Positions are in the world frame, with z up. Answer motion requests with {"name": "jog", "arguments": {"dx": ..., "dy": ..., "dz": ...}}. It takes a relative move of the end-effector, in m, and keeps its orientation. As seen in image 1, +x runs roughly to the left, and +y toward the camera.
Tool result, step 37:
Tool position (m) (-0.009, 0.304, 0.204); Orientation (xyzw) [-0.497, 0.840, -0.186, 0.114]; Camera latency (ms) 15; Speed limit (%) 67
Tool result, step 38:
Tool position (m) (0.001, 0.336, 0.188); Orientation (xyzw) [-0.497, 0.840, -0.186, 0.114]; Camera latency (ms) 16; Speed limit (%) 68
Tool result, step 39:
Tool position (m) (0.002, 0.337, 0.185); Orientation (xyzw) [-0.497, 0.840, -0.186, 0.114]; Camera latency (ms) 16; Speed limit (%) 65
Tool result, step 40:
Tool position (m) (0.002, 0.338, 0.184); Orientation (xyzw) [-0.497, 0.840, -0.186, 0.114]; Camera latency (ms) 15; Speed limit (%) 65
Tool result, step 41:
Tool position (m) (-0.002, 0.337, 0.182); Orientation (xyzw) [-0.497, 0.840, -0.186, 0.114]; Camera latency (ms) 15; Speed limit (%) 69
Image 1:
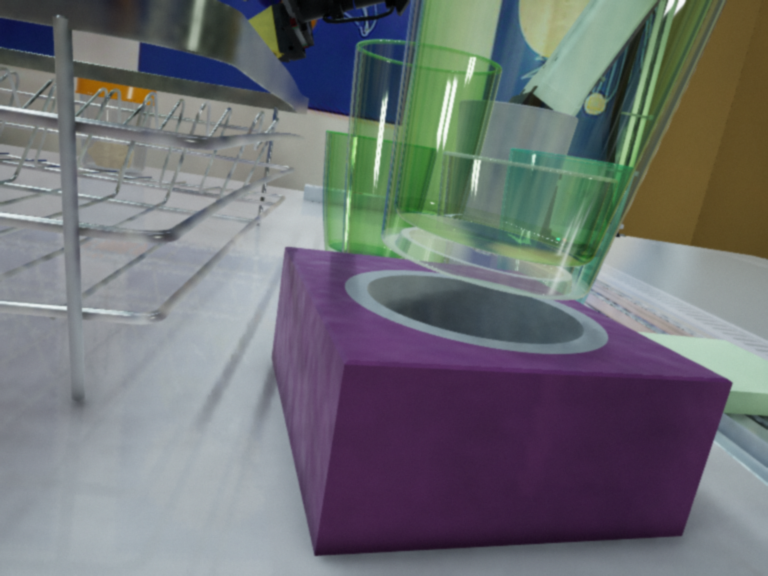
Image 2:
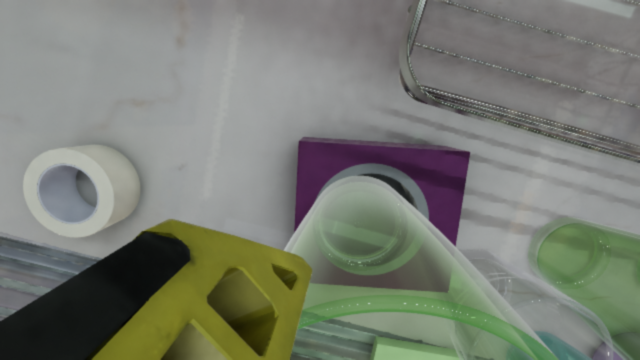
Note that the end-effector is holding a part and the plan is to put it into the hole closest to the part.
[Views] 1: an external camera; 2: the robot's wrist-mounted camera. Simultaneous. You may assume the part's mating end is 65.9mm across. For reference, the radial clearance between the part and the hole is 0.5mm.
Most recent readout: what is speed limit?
69%

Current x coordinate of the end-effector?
-0.002

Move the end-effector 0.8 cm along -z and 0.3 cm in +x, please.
{"name": "jog", "arguments": {"dx": 0.003, "dy": 0.000, "dz": -0.008}}

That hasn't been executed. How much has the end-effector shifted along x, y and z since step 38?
(-0.003, 0.001, -0.006)
